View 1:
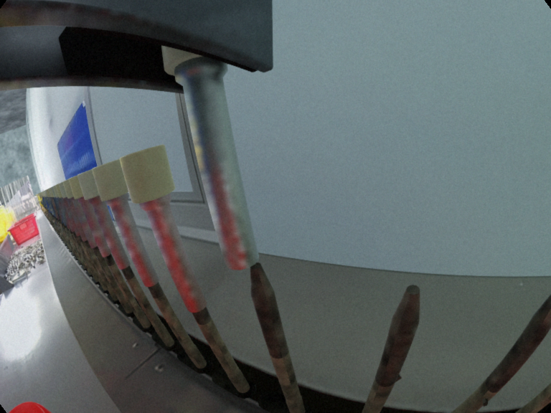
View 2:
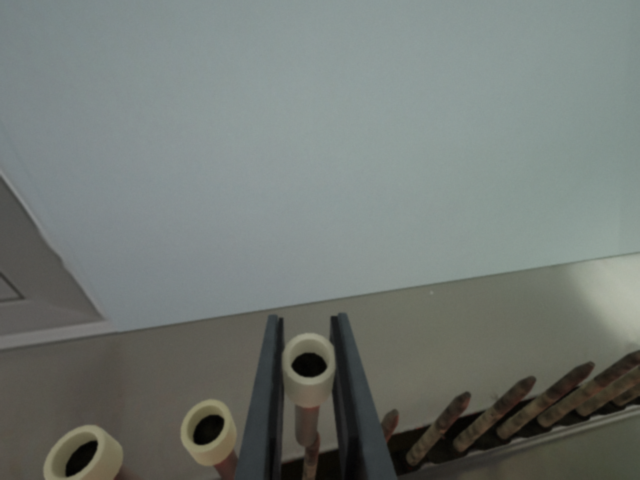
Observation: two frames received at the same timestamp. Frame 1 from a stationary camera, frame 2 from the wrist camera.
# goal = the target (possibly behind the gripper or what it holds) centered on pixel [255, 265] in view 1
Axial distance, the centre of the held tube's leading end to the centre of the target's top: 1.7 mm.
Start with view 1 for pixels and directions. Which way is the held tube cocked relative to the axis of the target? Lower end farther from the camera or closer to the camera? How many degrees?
0 degrees

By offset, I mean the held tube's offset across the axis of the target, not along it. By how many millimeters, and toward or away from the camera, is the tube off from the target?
3.0 mm away from the camera.

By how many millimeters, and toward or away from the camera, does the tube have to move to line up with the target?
3.0 mm toward the camera.
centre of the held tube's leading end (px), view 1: x=242, y=260
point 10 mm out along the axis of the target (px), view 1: x=249, y=240
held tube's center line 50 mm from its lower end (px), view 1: x=208, y=113
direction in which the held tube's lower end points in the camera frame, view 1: [0.16, 0.93, 0.33]
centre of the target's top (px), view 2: x=314, y=432
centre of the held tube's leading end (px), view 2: x=305, y=434
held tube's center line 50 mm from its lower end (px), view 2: x=307, y=397
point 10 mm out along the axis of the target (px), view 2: x=314, y=426
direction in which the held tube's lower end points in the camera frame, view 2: [-0.05, 0.76, 0.65]
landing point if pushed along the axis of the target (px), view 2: x=305, y=435
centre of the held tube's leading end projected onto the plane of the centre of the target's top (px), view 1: x=243, y=264

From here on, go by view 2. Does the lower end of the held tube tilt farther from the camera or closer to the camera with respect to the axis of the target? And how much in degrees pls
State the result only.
0 degrees
